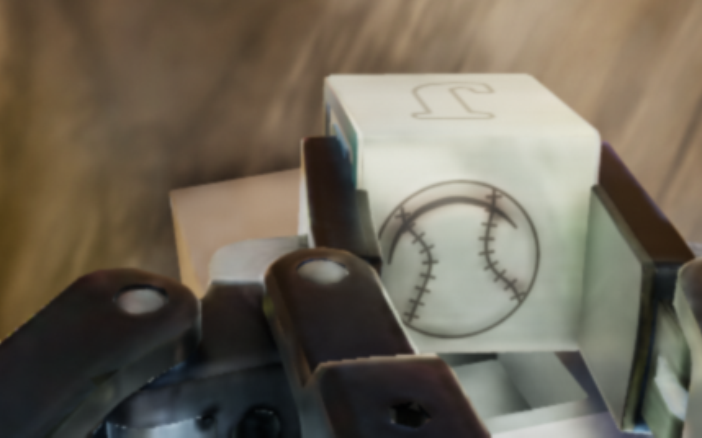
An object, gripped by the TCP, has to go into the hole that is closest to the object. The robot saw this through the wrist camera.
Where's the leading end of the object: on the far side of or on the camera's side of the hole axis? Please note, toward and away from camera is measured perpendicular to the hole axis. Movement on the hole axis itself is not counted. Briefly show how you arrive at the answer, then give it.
Leading end at (440, 305), hole at (424, 353)
Gap along the axis ≈ 5.1 mm
Pushed straight in, it lands at (442, 337)
Its miss has a component of 15.7 px away from the camera
Scale that way ≈ 3.99 px/mm
Offset = 15.7 / 3.99 = 3.9 mm
Answer: Far side

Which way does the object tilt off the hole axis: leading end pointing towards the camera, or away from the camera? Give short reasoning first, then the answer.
If it were straight, the object would be seen about 59° from end-on
It's seen about 65° from end-on
Its rear end leans 65 - 59 = 6° away from the camera, so its leading end points towards the camera
Answer: Towards

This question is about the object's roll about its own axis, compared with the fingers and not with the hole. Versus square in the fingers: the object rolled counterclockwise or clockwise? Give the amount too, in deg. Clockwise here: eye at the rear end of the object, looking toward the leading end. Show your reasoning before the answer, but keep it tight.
Across its leading end, its midline runs from (332, 307) to (547, 304)
Square in the fingers, that would run from (331, 304) to (549, 307)
So it's rolled about 3° counterclockwise
Answer: 3° counterclockwise

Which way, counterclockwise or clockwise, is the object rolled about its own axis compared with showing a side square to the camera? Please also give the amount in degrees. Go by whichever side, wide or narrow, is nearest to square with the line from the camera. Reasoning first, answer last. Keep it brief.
Across its leading end, its midline runs from (332, 307) to (547, 304)
Square to the camera, that would run from (332, 295) to (553, 316)
So it's rolled about 14° counterclockwise
Answer: 14° counterclockwise

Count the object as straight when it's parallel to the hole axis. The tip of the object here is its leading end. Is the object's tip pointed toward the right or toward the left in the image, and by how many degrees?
Toward the left, 6°

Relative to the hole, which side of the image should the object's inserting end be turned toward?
Right

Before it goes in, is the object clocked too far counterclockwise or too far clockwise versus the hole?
clockwise

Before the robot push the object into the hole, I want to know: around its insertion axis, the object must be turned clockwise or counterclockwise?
Counterclockwise

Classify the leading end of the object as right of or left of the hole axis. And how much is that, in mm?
2.7 mm right

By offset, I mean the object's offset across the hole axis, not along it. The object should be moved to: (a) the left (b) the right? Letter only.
a

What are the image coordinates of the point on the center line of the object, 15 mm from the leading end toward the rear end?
(446, 204)

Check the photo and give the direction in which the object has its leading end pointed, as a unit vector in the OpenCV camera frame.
[-0.01, 0.97, 0.23]

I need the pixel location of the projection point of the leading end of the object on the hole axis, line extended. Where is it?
(421, 321)
